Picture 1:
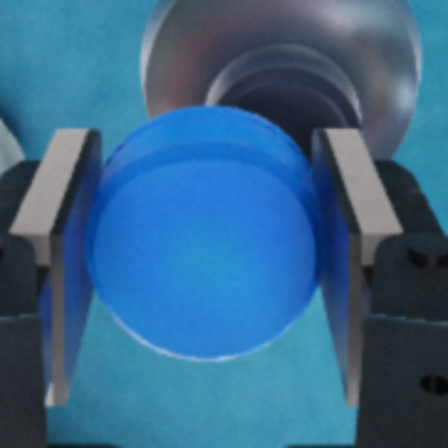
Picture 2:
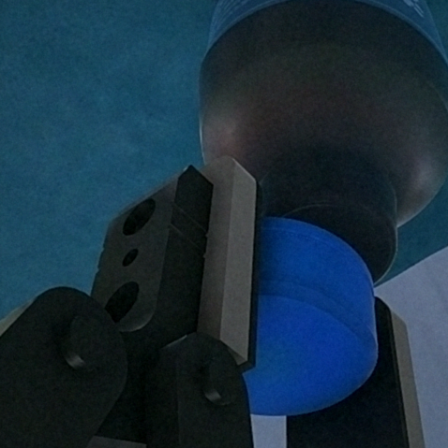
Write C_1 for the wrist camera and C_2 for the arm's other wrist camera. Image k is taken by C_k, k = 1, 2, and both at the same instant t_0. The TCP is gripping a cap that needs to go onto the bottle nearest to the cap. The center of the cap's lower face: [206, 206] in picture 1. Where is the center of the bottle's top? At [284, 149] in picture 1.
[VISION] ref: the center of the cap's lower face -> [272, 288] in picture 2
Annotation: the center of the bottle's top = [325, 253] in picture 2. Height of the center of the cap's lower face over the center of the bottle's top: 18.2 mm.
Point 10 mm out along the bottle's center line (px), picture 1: [286, 173]
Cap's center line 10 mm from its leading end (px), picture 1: [207, 238]
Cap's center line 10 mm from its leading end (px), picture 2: [272, 336]
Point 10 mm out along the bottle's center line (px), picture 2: [326, 291]
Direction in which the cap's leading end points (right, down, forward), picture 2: [0.03, -0.66, 0.75]
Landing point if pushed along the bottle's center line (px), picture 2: [276, 217]
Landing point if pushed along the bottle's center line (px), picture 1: [211, 158]

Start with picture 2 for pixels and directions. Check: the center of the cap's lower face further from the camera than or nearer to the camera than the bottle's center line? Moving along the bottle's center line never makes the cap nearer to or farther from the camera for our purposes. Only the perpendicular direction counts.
Nearer

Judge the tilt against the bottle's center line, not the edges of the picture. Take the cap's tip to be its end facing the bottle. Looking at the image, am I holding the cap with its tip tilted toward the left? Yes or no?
Yes

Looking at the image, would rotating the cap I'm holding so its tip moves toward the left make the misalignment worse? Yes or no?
Yes

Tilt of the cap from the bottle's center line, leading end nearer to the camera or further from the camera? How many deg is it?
Nearer, 3°

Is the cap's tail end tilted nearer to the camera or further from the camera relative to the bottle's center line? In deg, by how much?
Further, 3°
